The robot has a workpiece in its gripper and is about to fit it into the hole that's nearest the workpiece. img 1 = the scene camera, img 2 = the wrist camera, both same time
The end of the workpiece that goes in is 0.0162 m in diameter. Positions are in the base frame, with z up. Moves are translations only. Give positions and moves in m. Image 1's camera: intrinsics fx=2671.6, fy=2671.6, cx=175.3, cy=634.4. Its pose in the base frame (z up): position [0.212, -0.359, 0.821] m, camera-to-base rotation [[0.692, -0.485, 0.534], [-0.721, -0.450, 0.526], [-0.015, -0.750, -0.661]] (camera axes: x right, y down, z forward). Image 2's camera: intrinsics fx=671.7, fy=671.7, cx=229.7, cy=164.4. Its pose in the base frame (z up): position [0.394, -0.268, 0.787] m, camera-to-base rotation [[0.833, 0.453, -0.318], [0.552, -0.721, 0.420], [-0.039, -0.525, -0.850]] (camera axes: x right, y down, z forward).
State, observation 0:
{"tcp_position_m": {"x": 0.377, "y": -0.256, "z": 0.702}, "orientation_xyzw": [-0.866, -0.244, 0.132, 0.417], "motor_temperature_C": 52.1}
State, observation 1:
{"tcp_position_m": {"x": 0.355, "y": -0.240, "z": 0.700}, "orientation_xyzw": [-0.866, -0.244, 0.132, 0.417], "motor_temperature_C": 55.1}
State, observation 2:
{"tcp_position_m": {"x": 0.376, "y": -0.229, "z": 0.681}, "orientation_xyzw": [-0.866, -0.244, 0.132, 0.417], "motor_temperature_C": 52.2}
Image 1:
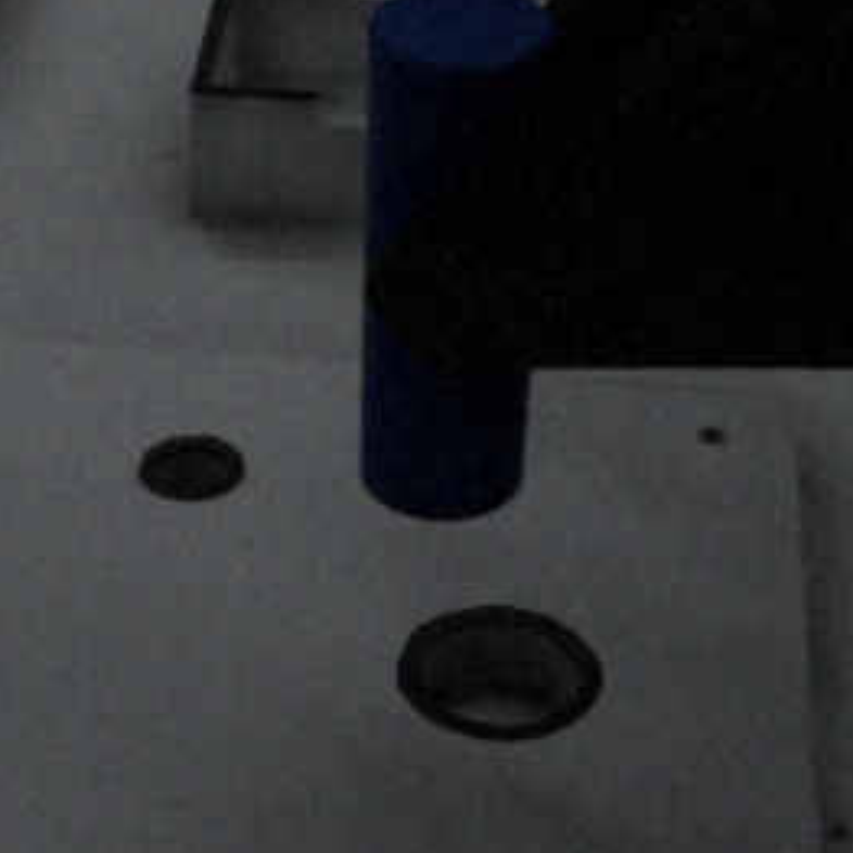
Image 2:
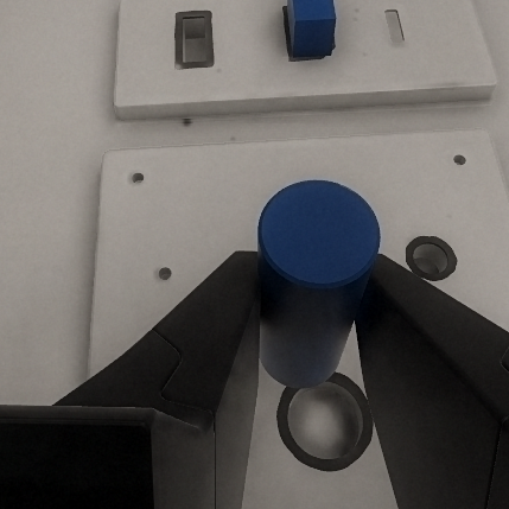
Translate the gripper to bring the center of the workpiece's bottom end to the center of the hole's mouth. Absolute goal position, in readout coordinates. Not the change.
{"x": 0.386, "y": -0.231, "z": 0.649}
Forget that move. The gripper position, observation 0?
{"x": 0.377, "y": -0.256, "z": 0.702}
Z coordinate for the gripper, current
0.681
